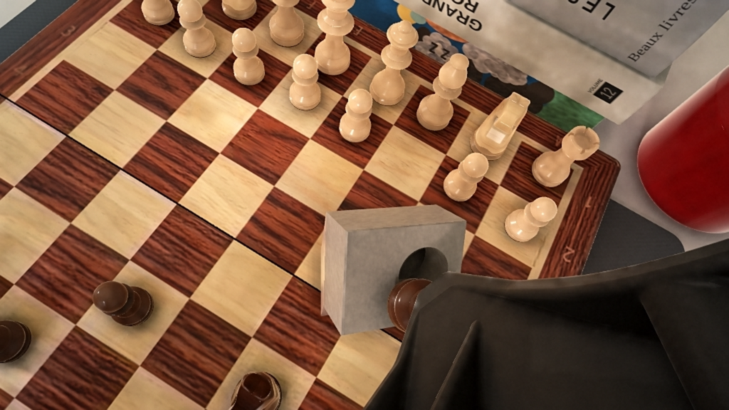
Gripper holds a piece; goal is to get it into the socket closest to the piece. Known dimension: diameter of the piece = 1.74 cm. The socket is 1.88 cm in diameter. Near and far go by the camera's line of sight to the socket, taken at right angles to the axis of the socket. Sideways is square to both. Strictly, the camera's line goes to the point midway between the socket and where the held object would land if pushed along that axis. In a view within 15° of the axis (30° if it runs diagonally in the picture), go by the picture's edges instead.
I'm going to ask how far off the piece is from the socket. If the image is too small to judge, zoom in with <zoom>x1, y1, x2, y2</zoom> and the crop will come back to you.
<zoom>310, 220, 500, 410</zoom>
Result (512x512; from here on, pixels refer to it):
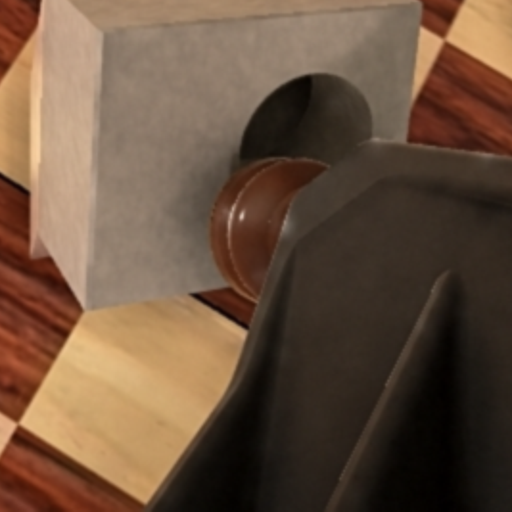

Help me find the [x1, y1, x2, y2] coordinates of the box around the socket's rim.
[240, 73, 372, 212]

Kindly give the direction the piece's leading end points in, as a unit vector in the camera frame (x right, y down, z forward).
[-0.33, 0.12, 0.93]

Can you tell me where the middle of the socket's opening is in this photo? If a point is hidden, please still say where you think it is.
[307, 144]

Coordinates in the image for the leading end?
[275, 230]

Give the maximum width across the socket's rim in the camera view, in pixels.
150 px

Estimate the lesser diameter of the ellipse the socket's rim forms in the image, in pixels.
120 px

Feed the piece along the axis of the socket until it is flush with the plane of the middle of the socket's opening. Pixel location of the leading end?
[251, 206]

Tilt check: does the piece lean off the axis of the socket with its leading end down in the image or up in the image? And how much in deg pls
Down, 15 degrees

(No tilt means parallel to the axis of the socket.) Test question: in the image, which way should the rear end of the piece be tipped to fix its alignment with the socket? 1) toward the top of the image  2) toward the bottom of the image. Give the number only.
2

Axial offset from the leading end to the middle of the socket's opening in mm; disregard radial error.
6 mm

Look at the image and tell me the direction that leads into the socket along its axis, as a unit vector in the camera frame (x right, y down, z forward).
[-0.37, -0.27, 0.89]

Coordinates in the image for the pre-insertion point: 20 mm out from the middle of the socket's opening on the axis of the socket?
[395, 218]

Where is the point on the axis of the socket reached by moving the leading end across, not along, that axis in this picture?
[332, 165]

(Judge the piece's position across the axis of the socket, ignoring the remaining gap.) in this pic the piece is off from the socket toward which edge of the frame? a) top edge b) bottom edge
b

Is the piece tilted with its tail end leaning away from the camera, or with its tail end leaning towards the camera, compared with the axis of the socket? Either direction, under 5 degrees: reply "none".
Towards

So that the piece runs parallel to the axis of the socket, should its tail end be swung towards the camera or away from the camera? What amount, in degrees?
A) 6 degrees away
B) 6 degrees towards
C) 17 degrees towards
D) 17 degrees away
D

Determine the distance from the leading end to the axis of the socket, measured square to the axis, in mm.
10 mm
